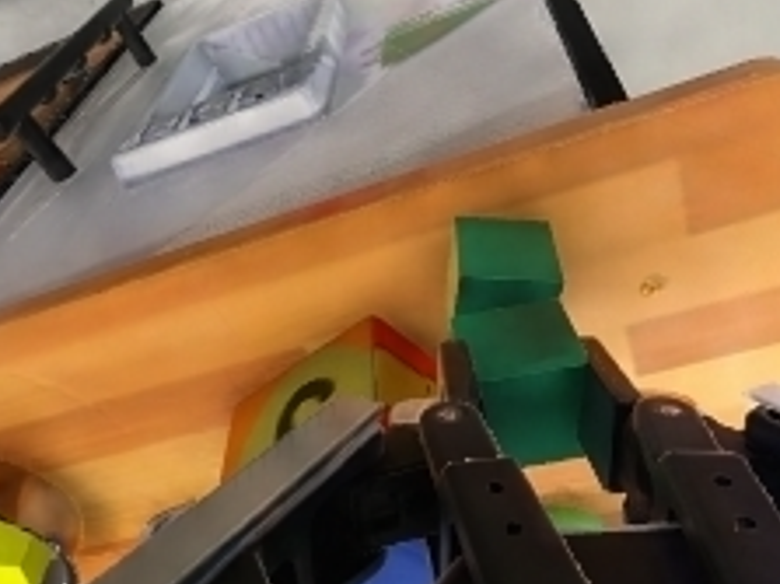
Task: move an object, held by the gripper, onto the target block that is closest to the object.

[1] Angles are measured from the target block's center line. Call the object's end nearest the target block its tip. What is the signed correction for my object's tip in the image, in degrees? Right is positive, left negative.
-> 6°
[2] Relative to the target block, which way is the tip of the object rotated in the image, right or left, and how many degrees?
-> Left, 6 degrees
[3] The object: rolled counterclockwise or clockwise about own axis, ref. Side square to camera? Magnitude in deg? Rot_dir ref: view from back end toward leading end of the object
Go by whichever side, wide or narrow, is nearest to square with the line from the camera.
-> Clockwise, 10 degrees
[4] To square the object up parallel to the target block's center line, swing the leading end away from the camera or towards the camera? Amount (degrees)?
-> Towards, 10 degrees
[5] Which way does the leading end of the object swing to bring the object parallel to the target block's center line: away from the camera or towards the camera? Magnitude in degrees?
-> Towards, 10 degrees
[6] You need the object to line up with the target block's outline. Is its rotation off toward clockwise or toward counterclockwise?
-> It's off toward counterclockwise.
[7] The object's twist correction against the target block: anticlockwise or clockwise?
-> The twist correction is clockwise.
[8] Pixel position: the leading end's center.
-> x=509, y=351
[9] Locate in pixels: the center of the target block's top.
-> x=504, y=318
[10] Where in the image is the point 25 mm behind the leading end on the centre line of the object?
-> x=528, y=411
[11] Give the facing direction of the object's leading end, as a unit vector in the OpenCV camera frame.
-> [-0.08, -0.52, 0.85]
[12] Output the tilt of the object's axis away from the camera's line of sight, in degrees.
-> 37 degrees
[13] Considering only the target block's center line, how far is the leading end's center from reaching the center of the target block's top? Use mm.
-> 13.2 mm
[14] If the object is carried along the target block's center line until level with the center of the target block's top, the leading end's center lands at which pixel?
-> x=504, y=318
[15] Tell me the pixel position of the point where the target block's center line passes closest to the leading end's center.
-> x=508, y=351
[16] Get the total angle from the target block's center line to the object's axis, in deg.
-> 12 degrees
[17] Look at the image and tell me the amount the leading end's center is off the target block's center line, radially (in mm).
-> 0.1 mm
